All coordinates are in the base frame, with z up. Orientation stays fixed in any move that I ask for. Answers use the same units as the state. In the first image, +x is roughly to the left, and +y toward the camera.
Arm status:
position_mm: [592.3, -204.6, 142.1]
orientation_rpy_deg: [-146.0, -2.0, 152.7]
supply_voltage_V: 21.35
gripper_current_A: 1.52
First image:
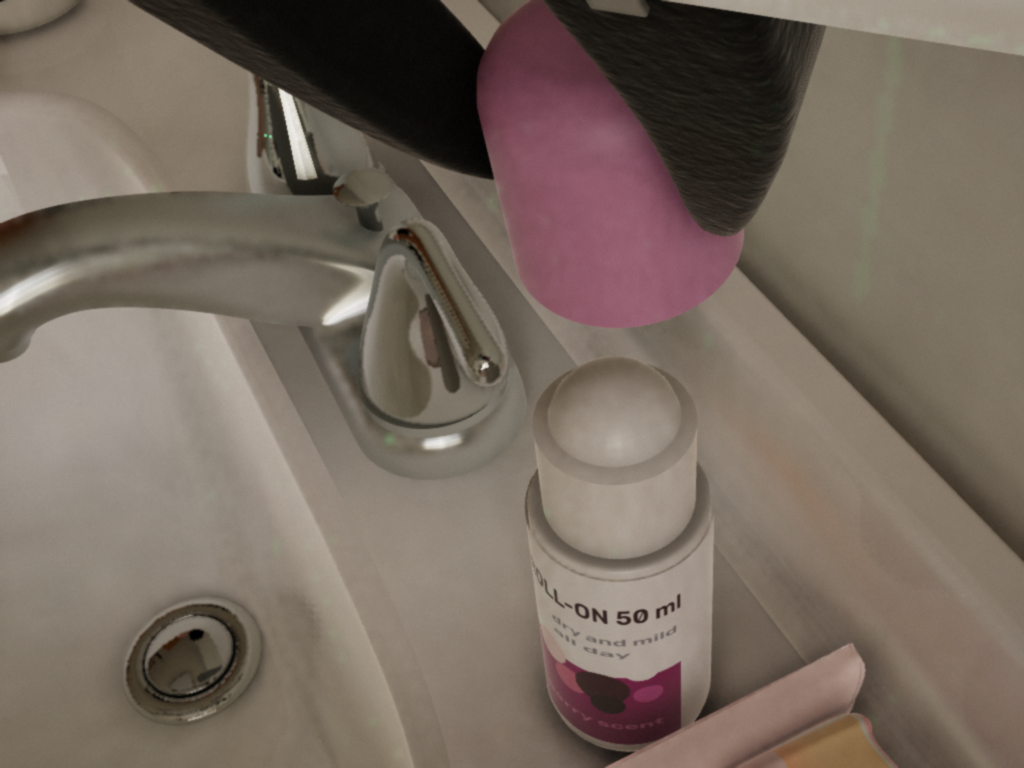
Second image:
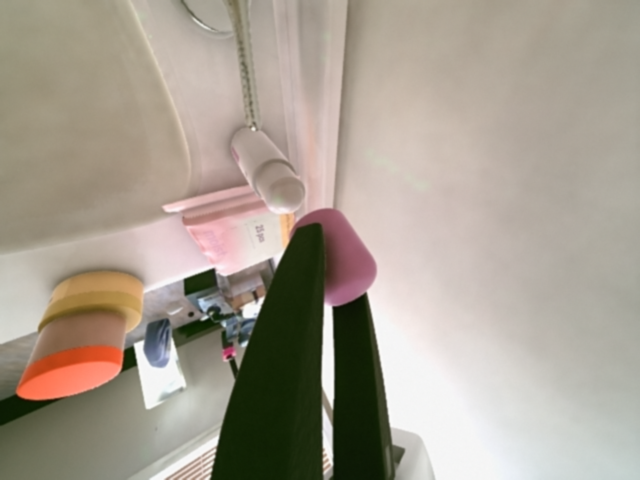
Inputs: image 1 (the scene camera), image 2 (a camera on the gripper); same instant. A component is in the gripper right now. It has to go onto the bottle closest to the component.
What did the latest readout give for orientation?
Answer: [-146.0, -2.0, 152.7]
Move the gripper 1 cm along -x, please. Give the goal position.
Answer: [582.3, -204.6, 142.1]
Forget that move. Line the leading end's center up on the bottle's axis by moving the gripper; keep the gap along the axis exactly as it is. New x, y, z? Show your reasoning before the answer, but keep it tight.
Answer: Now at [592.3, -204.6, 142.1]
Move by [3.6, 1.1, 0.0]
x: 592.3 + 3.6 = 595.9
y: -204.6 + 1.1 = -203.5
z: 142.1 + 0.0 = 142.1
Answer: [595.9, -203.5, 142.1]
